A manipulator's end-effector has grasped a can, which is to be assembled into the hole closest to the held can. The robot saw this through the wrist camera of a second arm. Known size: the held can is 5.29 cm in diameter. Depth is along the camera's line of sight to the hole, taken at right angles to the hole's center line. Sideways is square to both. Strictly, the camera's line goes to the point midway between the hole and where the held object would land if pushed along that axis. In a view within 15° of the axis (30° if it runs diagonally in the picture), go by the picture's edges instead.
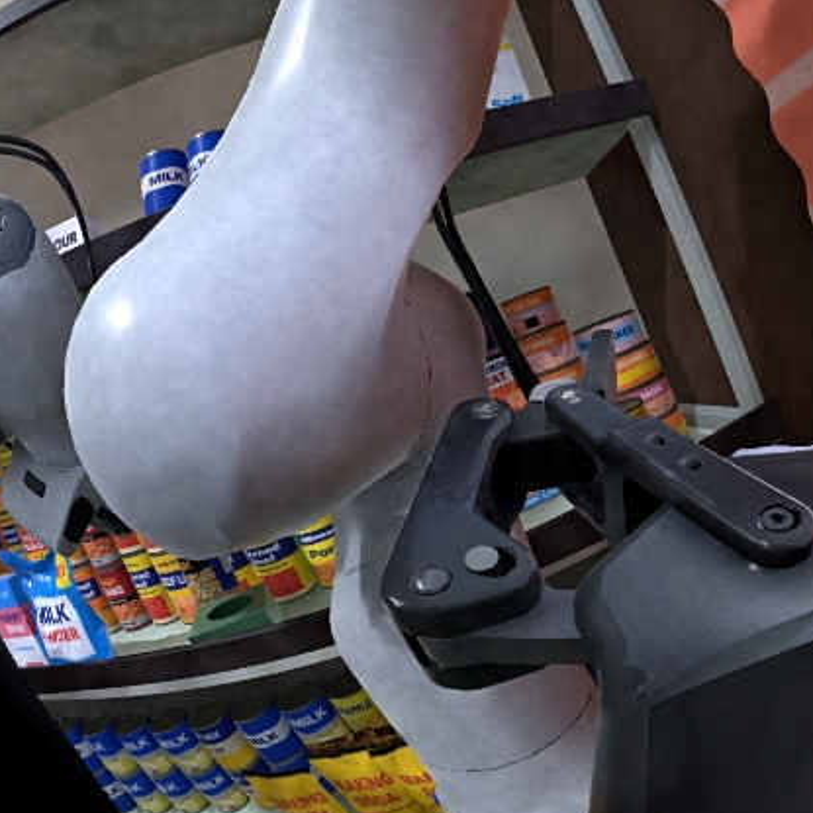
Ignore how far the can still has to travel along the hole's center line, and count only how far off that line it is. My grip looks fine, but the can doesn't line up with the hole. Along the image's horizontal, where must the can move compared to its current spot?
To the right of it.

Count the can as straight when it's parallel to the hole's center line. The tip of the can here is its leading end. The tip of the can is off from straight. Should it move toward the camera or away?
away

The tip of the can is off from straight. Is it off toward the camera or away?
toward
